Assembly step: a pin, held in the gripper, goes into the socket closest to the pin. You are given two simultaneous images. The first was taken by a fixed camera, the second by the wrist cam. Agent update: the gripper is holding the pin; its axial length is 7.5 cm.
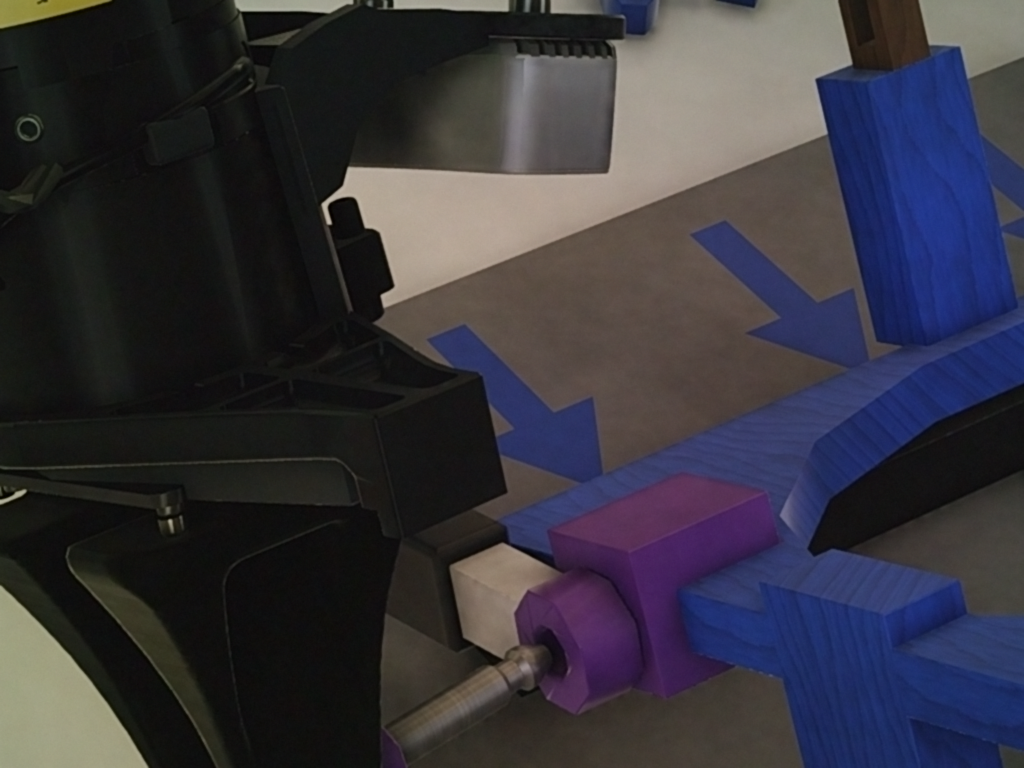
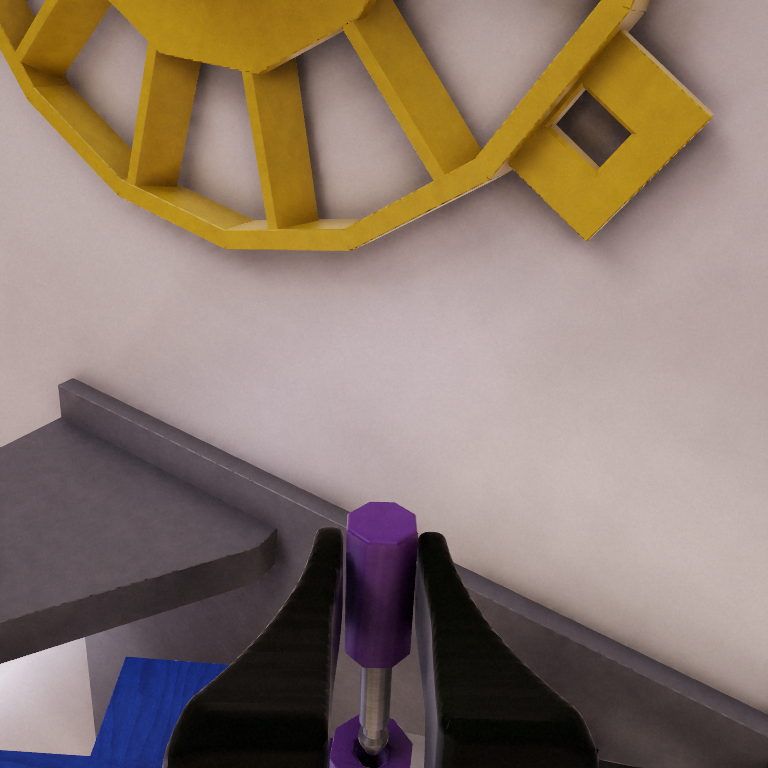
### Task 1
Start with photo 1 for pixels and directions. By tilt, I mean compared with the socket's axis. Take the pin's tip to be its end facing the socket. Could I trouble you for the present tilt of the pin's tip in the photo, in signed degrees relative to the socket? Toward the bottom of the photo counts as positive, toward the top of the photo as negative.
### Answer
-5°

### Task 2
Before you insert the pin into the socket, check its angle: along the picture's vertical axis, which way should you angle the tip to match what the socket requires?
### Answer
Down

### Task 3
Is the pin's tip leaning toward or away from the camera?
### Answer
It's leaning away from the camera.

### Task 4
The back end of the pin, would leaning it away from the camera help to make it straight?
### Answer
Yes

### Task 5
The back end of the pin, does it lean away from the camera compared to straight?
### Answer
No
